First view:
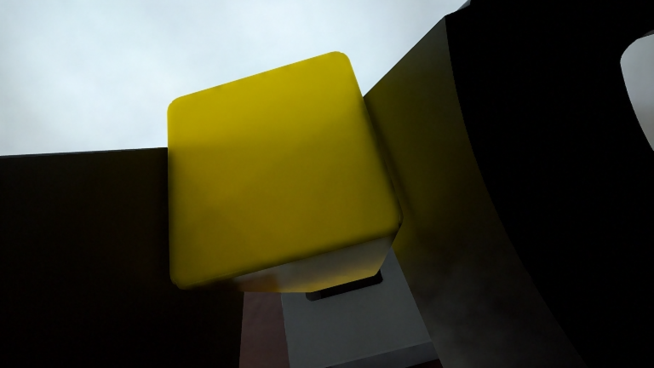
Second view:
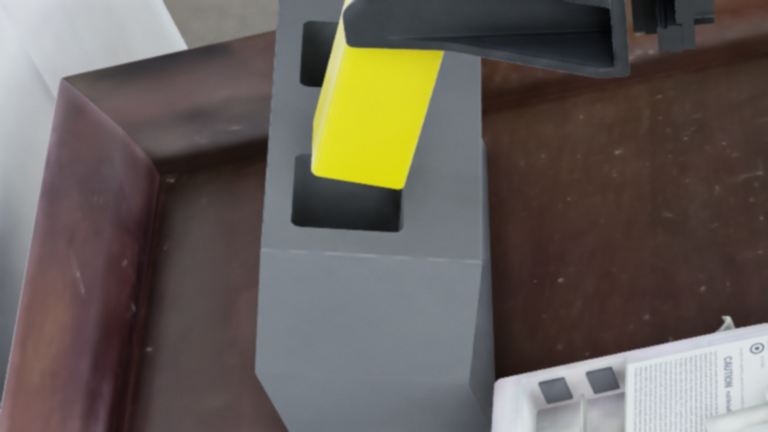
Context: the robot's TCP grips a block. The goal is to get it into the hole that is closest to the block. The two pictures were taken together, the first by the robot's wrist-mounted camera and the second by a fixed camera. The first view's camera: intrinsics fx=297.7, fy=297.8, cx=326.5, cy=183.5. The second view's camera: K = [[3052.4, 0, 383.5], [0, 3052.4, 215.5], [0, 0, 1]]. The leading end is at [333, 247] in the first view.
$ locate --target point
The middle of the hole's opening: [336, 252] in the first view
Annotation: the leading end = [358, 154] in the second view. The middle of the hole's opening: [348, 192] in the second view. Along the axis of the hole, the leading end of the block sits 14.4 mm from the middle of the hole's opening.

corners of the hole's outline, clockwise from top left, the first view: [294, 227], [363, 208], [385, 282], [306, 302]
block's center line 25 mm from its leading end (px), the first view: [325, 233]
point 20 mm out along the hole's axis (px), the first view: [327, 238]
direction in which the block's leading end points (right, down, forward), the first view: [0.12, 0.35, 0.93]
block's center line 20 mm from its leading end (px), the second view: [371, 101]
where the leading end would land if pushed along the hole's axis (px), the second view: [355, 191]
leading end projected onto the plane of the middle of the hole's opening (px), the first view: [339, 256]
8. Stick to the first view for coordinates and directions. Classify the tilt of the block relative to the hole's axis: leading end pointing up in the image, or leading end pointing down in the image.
up
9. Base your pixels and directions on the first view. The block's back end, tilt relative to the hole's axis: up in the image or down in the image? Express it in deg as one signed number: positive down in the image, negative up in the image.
8
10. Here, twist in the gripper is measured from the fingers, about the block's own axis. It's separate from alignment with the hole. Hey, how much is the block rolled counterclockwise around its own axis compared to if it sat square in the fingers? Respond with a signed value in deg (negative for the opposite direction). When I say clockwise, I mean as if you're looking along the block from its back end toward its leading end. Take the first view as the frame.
1
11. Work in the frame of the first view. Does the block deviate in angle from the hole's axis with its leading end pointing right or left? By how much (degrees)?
4° left
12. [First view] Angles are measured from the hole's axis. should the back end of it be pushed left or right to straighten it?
left
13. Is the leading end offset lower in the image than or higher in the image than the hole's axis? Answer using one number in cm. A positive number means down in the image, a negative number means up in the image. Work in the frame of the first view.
0.18
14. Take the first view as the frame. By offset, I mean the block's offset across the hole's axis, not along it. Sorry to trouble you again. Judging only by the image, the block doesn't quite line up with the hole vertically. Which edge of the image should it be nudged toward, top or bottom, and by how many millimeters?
Top, 1.8 mm
